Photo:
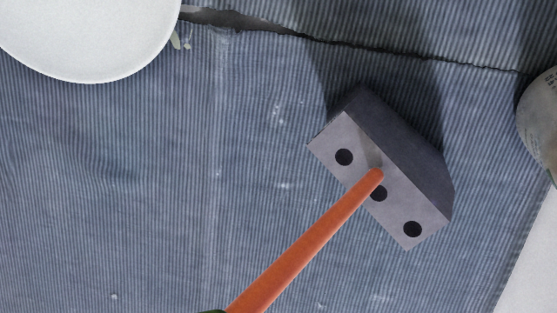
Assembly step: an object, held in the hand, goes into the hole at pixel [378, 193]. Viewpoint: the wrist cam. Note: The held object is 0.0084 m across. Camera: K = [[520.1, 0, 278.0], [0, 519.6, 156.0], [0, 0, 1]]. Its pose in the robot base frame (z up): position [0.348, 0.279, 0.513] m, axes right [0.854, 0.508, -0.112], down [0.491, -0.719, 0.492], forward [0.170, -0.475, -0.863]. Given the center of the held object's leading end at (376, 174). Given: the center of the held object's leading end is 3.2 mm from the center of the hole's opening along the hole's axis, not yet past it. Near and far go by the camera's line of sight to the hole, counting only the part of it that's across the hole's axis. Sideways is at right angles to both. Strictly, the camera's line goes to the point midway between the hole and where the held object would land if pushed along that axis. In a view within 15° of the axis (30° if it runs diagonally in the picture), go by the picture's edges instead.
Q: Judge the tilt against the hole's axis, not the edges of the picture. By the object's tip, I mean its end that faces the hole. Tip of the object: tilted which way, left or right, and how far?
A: 6° to the right
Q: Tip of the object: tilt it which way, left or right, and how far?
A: 6° to the left
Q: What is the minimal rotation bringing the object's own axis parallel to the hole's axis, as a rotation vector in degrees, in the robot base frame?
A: [1, 6, 0]
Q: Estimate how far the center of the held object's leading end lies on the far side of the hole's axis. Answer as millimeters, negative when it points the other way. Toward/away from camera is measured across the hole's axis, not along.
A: -10.7
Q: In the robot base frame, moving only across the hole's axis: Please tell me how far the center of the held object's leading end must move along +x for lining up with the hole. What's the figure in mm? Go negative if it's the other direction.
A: 6.9
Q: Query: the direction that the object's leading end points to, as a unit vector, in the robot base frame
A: [0.39, -0.02, -0.92]
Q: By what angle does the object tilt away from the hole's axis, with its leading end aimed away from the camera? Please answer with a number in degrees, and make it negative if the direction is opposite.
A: 2
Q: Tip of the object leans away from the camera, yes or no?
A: Yes
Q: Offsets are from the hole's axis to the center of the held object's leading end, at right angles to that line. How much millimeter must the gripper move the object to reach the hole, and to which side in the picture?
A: 5.0 mm to the right
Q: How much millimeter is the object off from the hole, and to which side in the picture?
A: 5.0 mm to the left
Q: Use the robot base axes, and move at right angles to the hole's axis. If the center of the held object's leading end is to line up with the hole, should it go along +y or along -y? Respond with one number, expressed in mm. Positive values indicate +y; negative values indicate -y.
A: -9.3
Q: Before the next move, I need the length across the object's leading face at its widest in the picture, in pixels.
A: 16
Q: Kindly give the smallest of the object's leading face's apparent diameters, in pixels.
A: 15
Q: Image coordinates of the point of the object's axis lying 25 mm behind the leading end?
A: (362, 189)
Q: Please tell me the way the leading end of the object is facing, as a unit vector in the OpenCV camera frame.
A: [0.43, -0.25, 0.87]
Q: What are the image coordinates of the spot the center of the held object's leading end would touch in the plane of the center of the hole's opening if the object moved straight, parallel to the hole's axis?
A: (377, 172)
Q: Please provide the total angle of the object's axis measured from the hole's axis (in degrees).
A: 6
